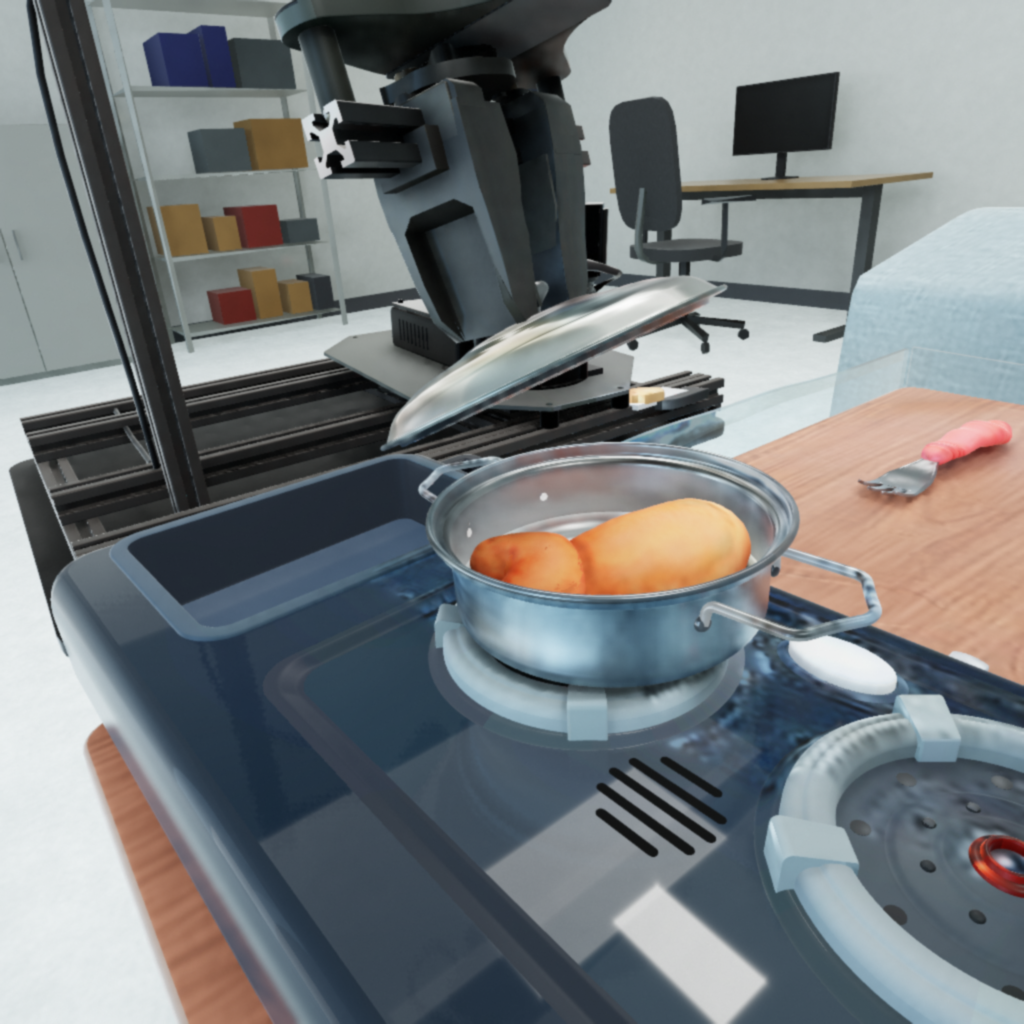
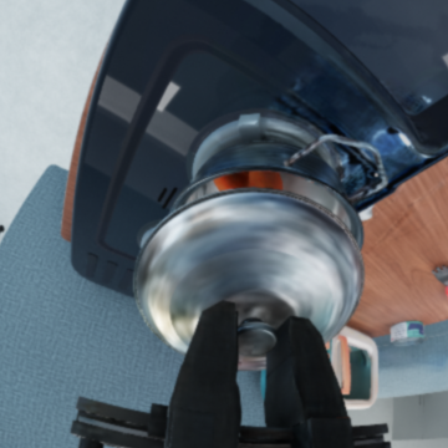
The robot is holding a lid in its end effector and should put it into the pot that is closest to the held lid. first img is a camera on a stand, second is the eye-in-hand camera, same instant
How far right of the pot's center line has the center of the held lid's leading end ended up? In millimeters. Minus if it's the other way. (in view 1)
-13.8
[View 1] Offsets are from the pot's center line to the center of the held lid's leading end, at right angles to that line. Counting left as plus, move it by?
-13.8 mm
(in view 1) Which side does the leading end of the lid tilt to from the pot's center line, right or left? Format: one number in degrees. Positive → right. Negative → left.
22.7
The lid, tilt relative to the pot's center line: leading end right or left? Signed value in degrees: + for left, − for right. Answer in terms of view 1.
-22.7
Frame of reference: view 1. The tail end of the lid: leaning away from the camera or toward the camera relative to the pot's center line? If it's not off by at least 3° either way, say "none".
Away
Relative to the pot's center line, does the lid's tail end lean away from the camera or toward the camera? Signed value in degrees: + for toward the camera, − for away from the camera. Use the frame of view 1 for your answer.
-14.0
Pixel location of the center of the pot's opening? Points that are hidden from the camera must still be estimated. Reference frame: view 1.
(606, 504)
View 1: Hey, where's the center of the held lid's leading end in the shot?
(551, 378)
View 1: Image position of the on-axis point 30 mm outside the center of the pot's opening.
(605, 400)
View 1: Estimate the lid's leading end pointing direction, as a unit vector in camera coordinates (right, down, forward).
[0.42, 0.90, 0.14]
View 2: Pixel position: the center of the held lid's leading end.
(250, 299)
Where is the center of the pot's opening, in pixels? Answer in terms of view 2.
(264, 244)
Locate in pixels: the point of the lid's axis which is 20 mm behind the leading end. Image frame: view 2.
(253, 336)
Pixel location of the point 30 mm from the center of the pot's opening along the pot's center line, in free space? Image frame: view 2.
(258, 298)
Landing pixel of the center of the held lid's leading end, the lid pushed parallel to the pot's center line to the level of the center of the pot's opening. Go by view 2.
(259, 227)
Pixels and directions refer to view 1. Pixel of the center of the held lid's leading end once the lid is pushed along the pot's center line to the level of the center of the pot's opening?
(556, 506)
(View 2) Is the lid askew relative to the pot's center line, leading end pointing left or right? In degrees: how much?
Left, 8.2°
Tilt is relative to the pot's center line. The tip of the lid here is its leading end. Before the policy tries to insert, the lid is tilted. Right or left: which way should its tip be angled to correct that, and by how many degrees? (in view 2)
Right, 8.2 degrees
